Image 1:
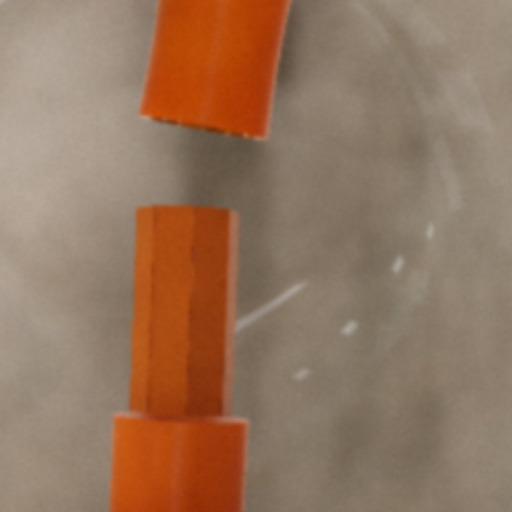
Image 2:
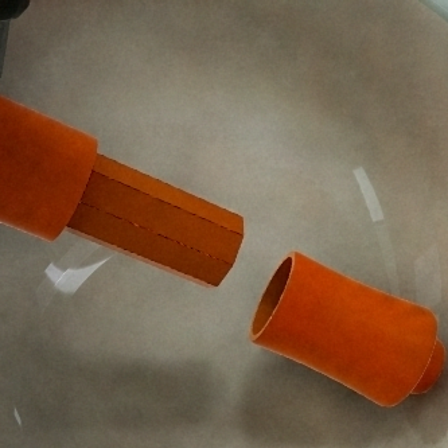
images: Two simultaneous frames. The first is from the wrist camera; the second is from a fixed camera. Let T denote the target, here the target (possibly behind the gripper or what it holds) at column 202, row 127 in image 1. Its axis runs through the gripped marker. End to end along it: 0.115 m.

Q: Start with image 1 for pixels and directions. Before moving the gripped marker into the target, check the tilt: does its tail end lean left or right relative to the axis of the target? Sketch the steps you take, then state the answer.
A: Leading end at (187, 210)
30 mm back along its center line: (179, 439)
If it were straight, that would be at (146, 431)
The difference has a component of 33.4 px right
At about 7.53 px/mm, that's 33.4 / 7.53 = 4.4 mm
Its tail end leans asin(4.4 / 30) = 8° that way, so its leading end points left
=> Right
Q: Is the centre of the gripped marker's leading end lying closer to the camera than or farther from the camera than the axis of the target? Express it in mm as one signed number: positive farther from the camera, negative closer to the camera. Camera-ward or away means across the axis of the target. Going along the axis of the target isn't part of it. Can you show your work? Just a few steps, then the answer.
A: Image 1: leading end at (187, 210), target at (202, 127)
Image 2: leading end at (224, 252), target at (271, 295)
Let g be the gap along the axis, d the offset away from image 1's camera, and s the offset to the right in image 1
s ≈ 0.0 mm
In image 1 it looks 11.0 mm out along the axis: 1.0 g + 0.04 d = 11.0
In image 2 it looks -3.3 mm across the axis (down is positive): 0.63 d + 0.78 s = -3.3
Solving: g = 11.2 mm, d = -5.2 mm
=> -5.2
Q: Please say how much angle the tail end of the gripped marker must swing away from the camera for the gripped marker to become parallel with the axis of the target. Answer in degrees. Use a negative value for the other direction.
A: 7
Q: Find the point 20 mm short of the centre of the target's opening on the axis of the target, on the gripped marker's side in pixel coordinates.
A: (176, 273)
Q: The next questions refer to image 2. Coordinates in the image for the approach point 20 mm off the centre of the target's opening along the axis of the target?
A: (165, 246)
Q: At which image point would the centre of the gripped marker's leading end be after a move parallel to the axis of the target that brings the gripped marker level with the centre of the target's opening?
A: (284, 280)
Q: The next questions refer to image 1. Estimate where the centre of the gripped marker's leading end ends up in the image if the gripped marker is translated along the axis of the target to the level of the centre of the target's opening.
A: (202, 126)
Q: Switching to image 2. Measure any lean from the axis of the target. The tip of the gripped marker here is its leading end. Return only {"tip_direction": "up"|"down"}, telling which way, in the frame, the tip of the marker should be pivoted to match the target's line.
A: {"tip_direction": "down"}
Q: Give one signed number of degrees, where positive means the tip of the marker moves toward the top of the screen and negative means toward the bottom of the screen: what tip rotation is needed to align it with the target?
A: -2
